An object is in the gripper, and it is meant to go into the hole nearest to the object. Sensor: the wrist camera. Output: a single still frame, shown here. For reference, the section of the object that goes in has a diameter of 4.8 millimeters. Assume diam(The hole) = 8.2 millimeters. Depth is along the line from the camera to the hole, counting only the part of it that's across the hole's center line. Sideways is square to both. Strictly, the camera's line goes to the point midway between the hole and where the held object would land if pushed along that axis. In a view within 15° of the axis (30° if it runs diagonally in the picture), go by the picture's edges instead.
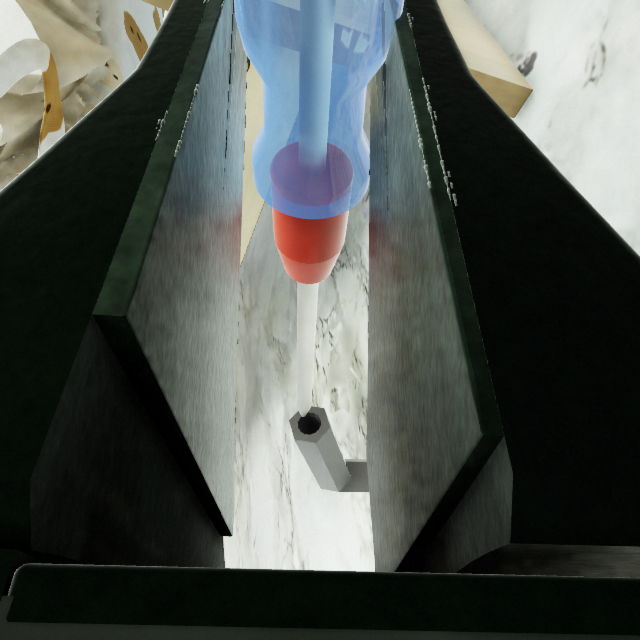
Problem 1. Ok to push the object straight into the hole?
Not yet. Swing the object's tail end 10° left and 8° away from the camera, pivoting on its leading end. Then guide it straight in.
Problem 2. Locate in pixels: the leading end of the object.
[303, 415]
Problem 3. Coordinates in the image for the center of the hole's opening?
[309, 423]
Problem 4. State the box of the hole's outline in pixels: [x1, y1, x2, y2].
[297, 412, 320, 434]
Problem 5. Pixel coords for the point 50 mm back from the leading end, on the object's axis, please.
[305, 340]
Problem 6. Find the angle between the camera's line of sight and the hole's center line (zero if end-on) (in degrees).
27°
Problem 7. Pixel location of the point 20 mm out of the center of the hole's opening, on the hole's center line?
[296, 396]
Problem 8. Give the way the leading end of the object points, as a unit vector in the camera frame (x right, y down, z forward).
[-0.04, 0.52, 0.85]
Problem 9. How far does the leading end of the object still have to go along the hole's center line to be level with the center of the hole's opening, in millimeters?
7.3 mm
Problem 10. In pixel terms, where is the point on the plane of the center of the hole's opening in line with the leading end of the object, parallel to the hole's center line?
[307, 424]
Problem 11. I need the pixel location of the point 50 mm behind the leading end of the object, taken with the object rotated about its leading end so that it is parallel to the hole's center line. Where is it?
[264, 332]
